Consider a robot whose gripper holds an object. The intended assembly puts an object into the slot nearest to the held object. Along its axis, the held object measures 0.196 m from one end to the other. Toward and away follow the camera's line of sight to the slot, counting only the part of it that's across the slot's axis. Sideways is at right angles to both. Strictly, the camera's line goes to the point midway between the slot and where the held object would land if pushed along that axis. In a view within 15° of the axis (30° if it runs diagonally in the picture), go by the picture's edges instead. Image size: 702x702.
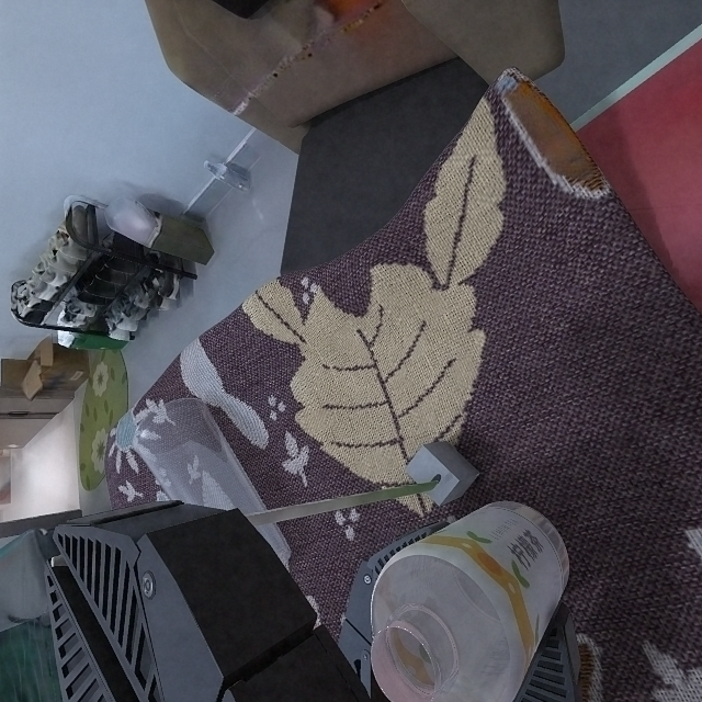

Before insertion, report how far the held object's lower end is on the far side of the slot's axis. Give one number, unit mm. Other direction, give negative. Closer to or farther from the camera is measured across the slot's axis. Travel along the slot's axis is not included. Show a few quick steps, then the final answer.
Leading end at (434, 485), slot at (435, 480)
Gap along the axis ≈ 9.3 mm
Pushed straight in, it lands at (440, 483)
Its miss has a component of 3.8 px nearer to the camera
Scale that way ≈ 1.4 px/mm
Offset = 3.8 / 1.4 = 2.7 mm
So: -2.7
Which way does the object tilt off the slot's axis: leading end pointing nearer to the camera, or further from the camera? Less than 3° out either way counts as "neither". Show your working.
If it were straight, the object would be seen about 27° from end-on
It's seen about 33° from end-on
Its back end leans 33 - 27 = 6° further from the camera, so its leading end points nearer to the camera
So: Nearer
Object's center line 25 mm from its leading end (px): (411, 490)
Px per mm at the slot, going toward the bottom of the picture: 1.6
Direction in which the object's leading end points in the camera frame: [0.69, 0.13, 0.72]
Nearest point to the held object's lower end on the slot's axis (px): (429, 483)
